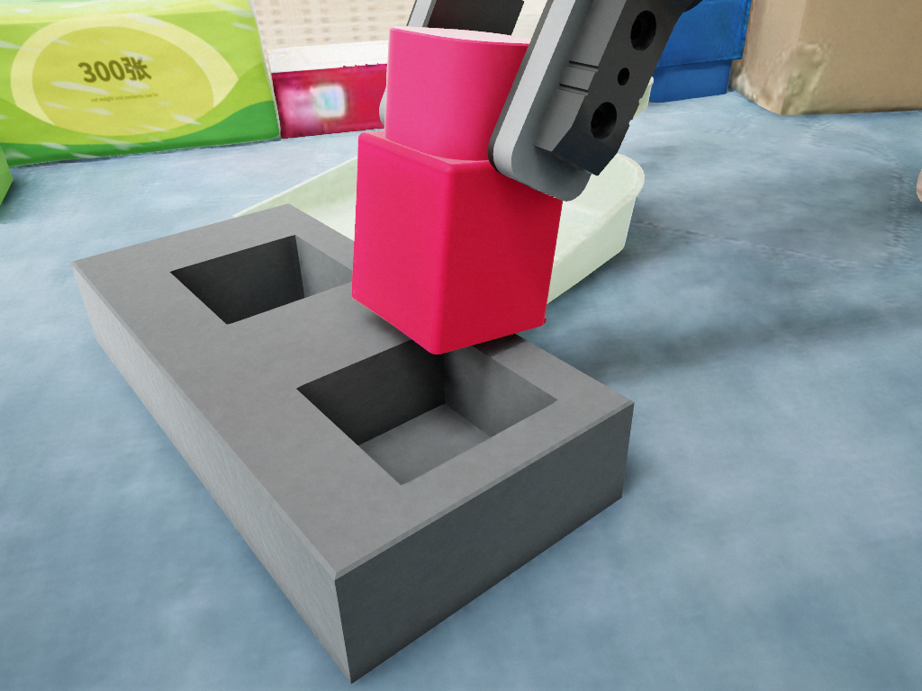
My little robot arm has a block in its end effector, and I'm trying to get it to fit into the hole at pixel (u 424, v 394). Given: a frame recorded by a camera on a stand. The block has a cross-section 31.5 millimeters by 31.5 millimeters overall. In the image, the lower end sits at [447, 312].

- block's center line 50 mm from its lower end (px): [469, 78]
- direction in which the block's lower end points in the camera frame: [-0.09, 0.89, 0.44]
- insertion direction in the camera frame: [0.02, 0.85, 0.53]
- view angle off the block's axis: 66°
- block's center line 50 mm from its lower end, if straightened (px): [440, 81]
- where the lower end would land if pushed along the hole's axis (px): [448, 328]

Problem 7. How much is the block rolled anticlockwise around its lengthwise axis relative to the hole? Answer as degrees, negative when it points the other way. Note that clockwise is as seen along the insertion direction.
0

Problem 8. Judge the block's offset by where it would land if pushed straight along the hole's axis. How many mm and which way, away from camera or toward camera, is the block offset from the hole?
25.3 mm away from the camera.

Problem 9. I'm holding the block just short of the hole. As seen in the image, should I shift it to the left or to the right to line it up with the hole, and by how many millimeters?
To the left, 5.6 mm

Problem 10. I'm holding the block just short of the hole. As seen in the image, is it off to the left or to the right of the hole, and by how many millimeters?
To the right, 5.6 mm

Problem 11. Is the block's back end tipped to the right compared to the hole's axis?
yes

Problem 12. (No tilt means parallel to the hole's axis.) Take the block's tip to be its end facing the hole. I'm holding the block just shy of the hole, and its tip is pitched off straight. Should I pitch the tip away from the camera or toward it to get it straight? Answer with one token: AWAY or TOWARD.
AWAY

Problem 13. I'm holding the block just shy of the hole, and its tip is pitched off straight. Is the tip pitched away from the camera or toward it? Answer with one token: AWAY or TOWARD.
TOWARD
